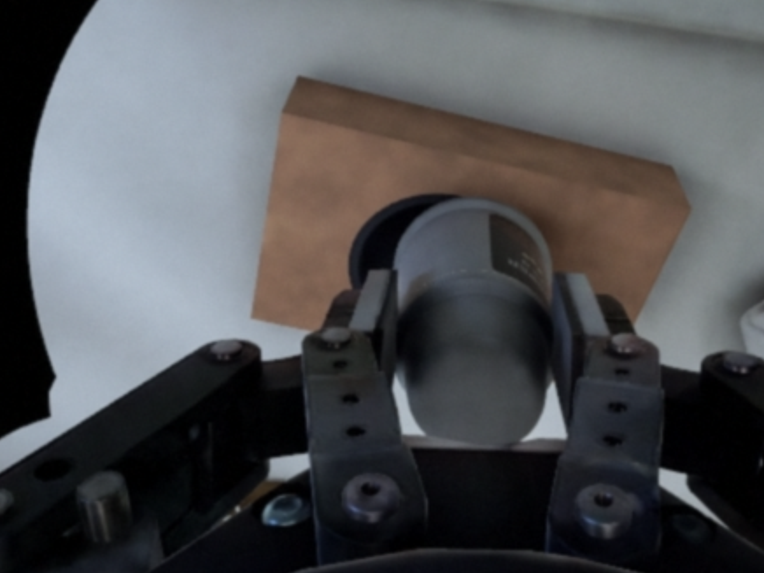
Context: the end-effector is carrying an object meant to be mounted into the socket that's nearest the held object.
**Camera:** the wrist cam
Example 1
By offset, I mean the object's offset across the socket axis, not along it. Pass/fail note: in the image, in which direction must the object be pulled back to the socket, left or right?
Left
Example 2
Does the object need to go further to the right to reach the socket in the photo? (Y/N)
N
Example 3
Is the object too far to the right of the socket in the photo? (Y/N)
Y
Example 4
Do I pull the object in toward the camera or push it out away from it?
Push it out away from the camera, 5 mm.
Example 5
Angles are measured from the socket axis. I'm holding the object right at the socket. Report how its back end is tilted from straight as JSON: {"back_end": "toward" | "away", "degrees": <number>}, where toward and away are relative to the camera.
{"back_end": "toward", "degrees": 13}
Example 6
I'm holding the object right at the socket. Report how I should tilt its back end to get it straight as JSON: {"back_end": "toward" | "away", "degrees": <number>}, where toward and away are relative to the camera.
{"back_end": "away", "degrees": 13}
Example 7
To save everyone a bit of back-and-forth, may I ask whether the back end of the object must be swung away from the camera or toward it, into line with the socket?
Away
